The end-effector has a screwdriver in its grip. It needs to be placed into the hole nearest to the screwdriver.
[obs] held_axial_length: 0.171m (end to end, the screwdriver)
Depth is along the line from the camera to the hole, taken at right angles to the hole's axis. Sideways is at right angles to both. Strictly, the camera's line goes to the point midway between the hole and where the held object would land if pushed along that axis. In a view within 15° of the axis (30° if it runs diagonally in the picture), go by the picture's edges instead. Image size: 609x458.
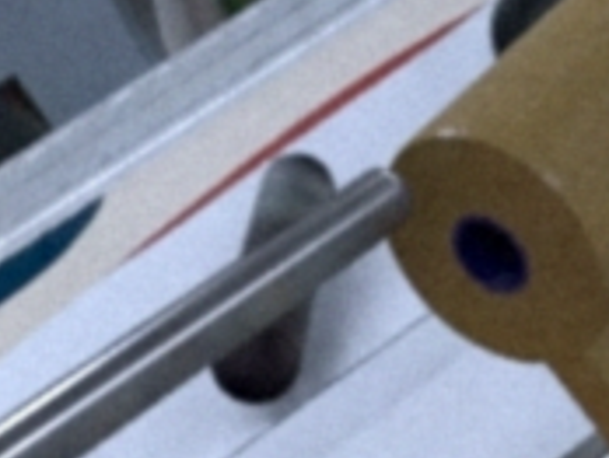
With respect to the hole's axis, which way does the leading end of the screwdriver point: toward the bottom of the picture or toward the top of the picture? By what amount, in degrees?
6° down
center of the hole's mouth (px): (490, 255)
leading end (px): (394, 192)
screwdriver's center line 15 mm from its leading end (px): (238, 301)
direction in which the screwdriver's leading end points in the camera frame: [0.59, -0.58, 0.57]
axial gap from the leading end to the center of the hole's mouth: 2.1 mm
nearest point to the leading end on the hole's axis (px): (472, 272)
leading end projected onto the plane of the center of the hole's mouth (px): (412, 175)
